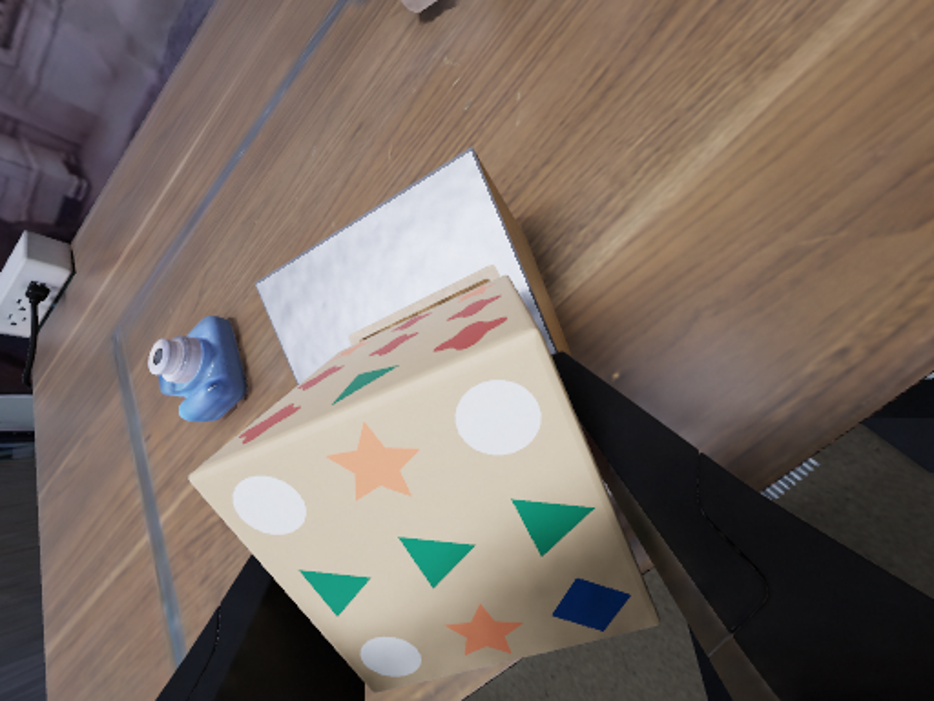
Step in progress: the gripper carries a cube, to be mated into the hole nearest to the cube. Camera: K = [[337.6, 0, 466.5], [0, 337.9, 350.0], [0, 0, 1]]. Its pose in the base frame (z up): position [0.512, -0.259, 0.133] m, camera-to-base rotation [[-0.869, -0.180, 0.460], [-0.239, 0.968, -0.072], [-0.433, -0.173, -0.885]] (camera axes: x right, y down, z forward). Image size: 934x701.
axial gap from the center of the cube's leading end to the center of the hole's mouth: 0.0174 m

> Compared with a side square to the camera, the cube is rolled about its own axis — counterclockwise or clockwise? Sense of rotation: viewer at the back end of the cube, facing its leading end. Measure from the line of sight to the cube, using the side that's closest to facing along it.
counterclockwise
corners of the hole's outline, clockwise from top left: [357, 340], [489, 276], [554, 432], [414, 475]
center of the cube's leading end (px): [460, 394]
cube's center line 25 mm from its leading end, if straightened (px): [429, 419]

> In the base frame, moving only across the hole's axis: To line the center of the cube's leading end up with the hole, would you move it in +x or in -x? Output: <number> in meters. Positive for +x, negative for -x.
0.0093

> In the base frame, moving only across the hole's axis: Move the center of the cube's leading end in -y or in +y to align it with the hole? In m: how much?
0.0026 m +y

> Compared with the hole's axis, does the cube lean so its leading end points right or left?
left

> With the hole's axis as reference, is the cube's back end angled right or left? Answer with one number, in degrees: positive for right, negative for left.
13

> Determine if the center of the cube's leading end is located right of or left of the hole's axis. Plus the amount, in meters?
0.0097 m right
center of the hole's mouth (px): [449, 383]
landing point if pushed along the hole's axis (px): [474, 382]

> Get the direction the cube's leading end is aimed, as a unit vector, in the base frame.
[0.45, -0.40, -0.80]

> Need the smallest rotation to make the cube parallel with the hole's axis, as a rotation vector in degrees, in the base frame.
[10, 15, -2]
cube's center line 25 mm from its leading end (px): [453, 440]
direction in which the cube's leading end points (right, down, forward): [0.05, -0.33, 0.94]

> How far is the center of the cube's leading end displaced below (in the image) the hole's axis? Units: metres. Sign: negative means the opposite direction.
-0.0010

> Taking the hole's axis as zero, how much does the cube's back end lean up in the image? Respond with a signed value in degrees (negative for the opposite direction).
-12

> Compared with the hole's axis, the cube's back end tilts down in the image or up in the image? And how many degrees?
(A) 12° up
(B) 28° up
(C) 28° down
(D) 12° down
D
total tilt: 18°
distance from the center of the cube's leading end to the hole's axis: 0.0097 m
